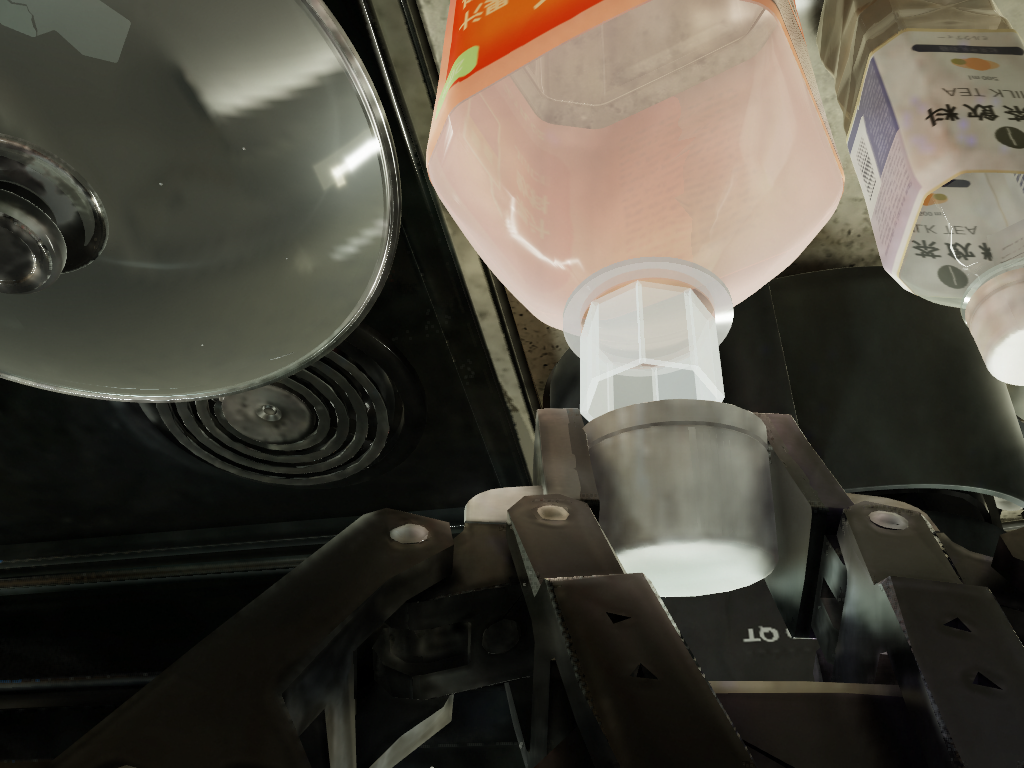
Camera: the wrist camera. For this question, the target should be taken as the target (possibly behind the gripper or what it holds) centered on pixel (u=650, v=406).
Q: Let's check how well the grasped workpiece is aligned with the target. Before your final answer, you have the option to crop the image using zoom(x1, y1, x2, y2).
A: zoom(500, 210, 990, 700)
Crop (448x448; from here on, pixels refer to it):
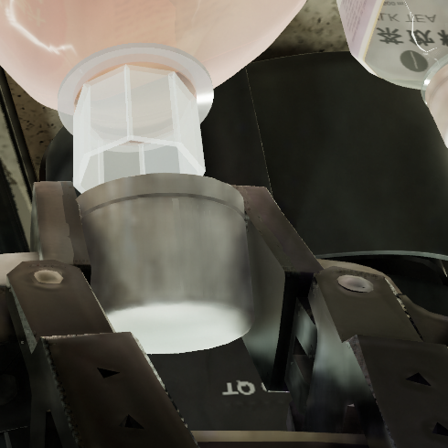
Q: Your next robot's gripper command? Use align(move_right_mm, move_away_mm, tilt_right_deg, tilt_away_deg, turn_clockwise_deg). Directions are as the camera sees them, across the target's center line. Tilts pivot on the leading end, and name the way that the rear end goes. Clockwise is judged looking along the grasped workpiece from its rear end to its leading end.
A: align(-2.8, 8.3, 0, -13, 0)
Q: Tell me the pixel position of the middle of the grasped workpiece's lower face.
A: (154, 208)
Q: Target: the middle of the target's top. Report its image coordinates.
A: (137, 179)
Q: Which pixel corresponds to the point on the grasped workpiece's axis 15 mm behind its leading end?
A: (161, 285)
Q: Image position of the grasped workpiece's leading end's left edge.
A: (68, 214)
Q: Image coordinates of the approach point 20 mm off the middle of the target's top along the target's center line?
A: (143, 261)
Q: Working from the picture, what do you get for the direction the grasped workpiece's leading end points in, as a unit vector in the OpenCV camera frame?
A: [0.00, -0.88, 0.48]
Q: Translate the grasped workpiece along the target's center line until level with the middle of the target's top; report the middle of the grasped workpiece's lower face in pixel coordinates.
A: (149, 151)
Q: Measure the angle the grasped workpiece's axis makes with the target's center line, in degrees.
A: 12.6
